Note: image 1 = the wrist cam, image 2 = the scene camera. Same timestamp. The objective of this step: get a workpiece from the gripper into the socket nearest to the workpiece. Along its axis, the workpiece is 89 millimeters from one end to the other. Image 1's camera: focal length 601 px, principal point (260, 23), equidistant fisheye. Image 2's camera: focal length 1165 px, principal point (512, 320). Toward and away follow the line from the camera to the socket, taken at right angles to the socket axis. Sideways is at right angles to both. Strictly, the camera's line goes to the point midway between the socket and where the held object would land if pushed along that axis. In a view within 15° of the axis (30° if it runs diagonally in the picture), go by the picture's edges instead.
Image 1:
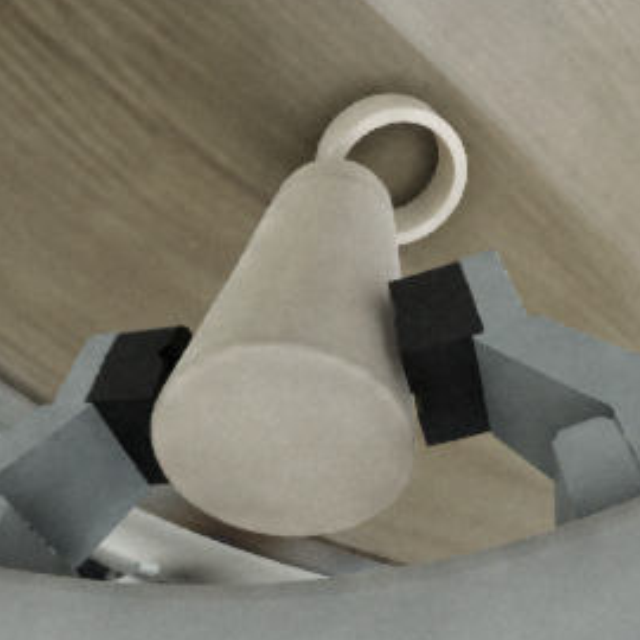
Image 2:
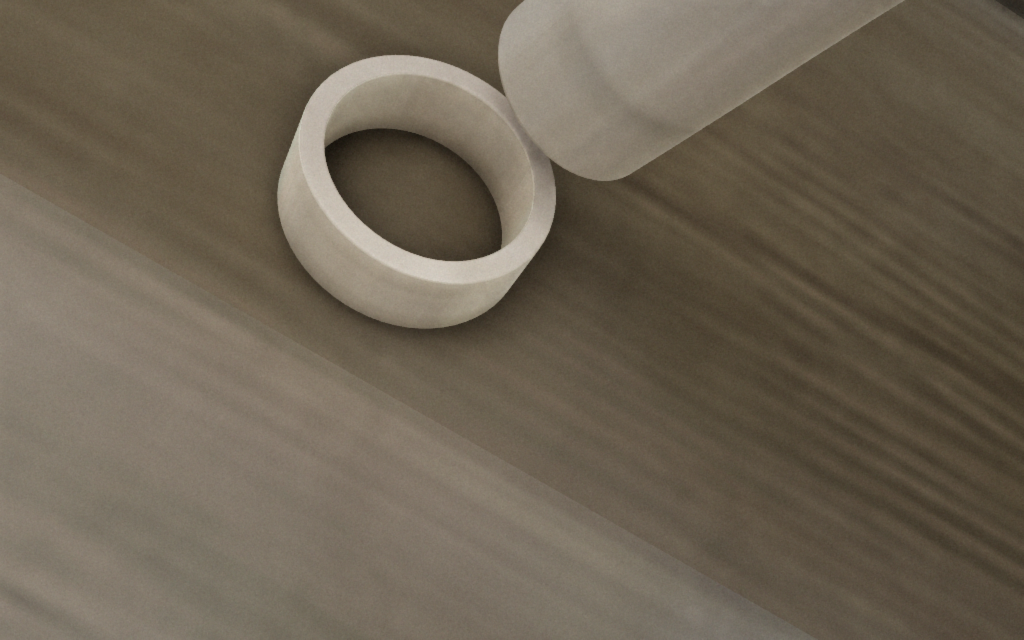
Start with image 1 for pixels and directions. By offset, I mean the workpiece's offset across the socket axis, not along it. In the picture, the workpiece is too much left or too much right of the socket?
Too much left
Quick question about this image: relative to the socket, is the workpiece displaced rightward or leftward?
It's displaced leftward.
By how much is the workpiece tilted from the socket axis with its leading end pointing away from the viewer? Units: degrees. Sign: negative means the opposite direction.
14
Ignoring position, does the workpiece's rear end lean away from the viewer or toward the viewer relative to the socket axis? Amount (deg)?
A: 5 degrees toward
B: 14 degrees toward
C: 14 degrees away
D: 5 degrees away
B
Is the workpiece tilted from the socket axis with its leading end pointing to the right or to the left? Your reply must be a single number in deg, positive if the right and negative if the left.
7
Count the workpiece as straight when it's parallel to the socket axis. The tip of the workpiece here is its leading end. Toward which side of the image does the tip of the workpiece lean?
Right
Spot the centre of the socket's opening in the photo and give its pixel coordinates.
(397, 180)
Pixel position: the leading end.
(332, 216)
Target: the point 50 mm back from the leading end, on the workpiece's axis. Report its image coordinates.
(314, 304)
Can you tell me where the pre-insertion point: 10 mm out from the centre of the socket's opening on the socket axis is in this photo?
(407, 196)
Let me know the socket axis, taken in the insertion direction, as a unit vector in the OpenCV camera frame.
[-0.04, -0.16, 0.99]
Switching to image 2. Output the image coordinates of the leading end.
(574, 90)
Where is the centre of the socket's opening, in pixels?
(432, 163)
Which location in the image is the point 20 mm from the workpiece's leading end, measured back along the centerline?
(668, 22)
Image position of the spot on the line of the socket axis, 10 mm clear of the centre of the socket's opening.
(455, 123)
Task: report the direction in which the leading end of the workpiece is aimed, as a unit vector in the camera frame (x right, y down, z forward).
[-0.60, 0.32, 0.74]
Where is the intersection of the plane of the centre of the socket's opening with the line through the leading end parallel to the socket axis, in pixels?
(540, 142)
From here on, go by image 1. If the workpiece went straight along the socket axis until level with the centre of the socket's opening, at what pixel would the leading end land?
(324, 194)
